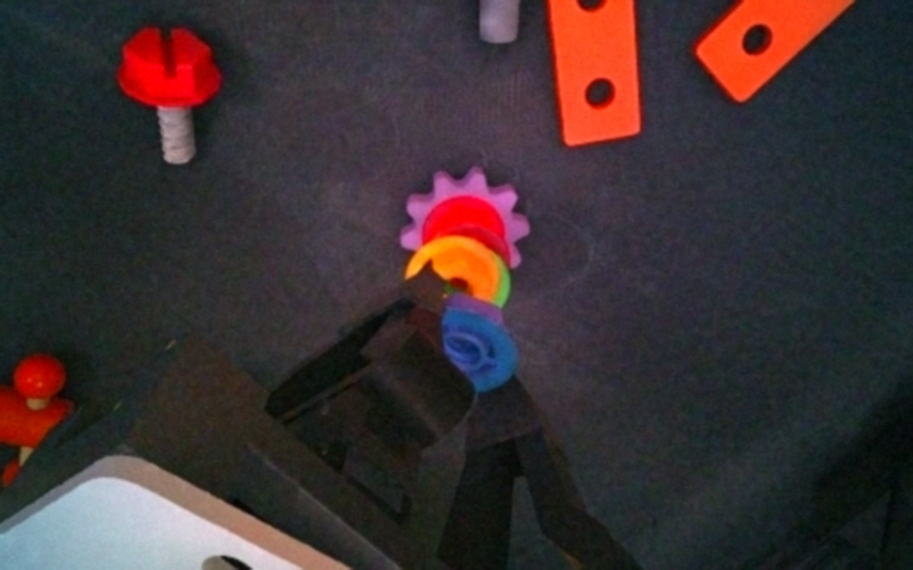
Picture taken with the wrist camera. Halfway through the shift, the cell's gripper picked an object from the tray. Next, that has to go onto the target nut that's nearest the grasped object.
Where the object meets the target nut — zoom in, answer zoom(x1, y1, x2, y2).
zoom(350, 170, 570, 390)
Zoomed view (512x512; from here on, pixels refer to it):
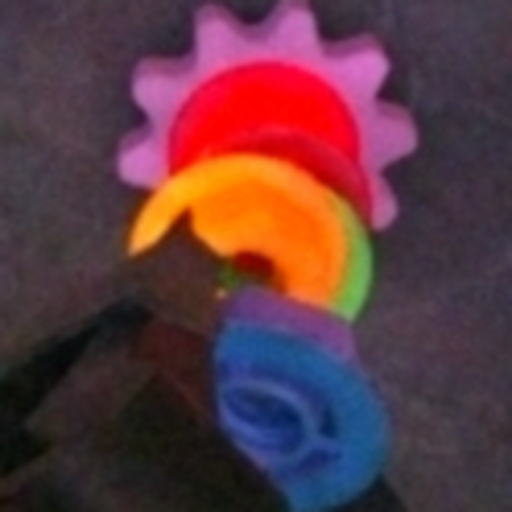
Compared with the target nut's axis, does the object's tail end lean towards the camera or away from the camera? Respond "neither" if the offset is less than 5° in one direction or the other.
away
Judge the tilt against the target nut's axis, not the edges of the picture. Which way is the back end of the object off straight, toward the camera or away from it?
Away from the camera, by 10°.
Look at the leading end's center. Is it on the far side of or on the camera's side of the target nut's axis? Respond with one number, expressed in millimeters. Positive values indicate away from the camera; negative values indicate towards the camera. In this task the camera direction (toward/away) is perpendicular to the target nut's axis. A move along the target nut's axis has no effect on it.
-4.5
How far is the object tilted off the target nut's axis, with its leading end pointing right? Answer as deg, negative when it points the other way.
15
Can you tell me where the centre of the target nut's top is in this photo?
(244, 291)
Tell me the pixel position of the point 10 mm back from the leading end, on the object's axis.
(257, 413)
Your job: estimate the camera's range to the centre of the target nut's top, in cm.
23.7 cm
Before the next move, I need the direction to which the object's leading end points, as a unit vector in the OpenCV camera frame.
[0.18, -0.62, 0.76]
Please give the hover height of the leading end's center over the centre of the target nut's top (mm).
28.7
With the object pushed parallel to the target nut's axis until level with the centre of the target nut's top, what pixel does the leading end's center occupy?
(255, 262)
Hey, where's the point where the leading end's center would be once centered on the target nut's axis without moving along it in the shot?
(257, 392)
